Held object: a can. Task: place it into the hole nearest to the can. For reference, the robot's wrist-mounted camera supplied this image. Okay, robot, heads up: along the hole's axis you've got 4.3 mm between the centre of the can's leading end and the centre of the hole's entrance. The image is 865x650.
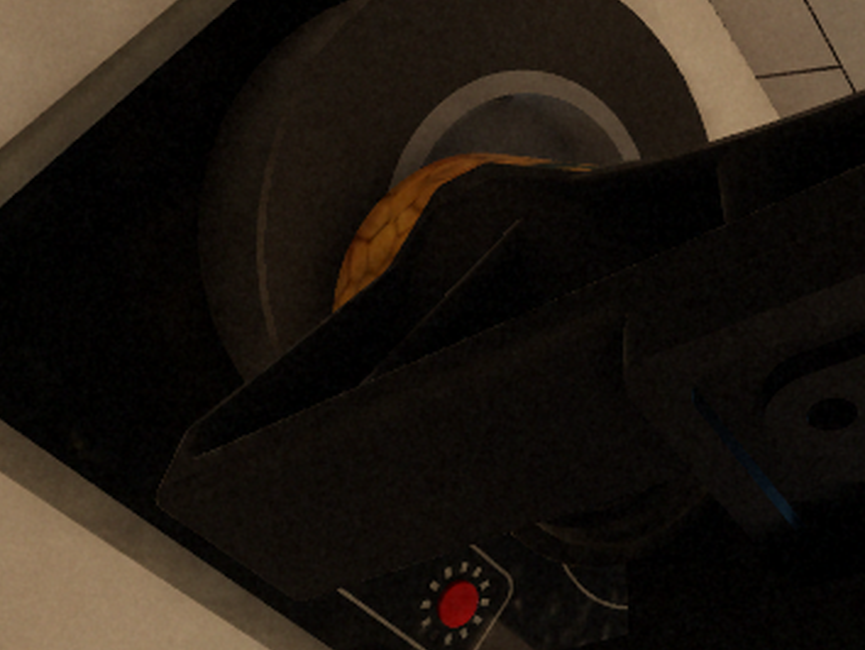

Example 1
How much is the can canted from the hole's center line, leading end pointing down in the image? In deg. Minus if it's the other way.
-5
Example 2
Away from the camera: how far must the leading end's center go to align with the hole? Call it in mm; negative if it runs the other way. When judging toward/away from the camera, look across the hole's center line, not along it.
15.2
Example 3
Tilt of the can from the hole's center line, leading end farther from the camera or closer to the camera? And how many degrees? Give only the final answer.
0°
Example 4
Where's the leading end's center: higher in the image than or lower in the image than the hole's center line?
Lower
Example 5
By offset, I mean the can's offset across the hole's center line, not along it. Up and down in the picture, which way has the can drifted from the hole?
Down
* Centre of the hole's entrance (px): x=533, y=235
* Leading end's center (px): x=476, y=302
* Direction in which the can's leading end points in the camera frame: [-0.58, -0.11, 0.81]
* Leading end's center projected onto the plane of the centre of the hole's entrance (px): x=466, y=300
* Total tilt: 5°
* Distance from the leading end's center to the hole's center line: 22.6 mm
